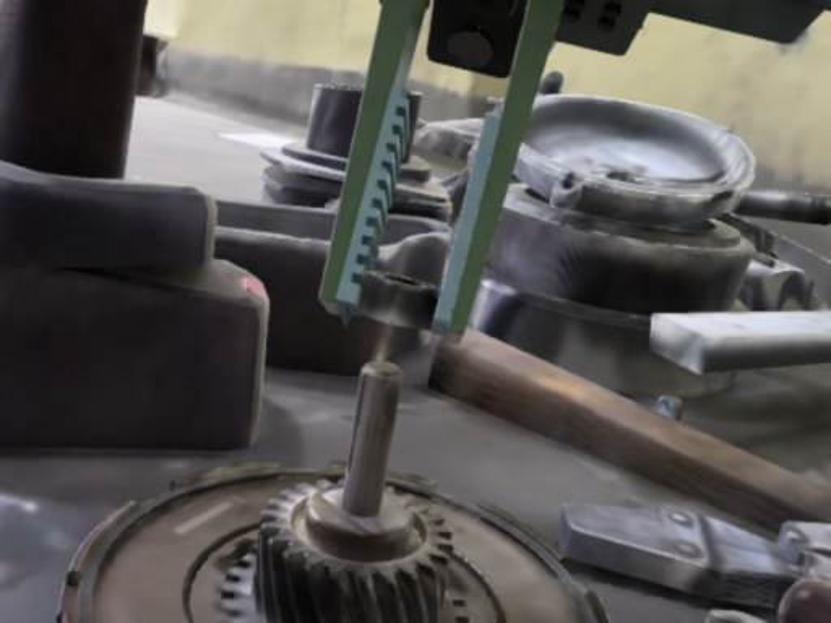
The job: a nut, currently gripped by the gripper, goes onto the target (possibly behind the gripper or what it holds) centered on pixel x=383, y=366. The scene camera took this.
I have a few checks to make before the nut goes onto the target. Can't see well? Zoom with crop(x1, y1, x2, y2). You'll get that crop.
crop(310, 240, 480, 410)
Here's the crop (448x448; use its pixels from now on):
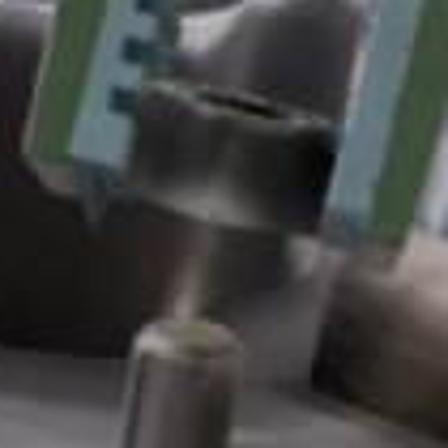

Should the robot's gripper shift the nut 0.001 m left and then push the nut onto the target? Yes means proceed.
No. Tilt the nut's tail end 4.4 degrees left and 7.7 degrees towards the camera, pivoting on its lower end. Then make that move, and slide it straight on.

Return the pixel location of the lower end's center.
(220, 204)

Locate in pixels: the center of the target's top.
(192, 332)

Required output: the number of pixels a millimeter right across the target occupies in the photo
12.1

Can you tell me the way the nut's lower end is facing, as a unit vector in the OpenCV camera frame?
[-0.24, 0.96, 0.14]

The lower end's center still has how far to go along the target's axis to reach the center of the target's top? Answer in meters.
0.011 m

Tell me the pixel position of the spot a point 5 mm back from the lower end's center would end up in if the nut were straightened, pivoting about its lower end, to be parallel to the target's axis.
(229, 146)

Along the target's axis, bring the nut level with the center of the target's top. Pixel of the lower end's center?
(200, 332)

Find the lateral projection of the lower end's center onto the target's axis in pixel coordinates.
(213, 205)
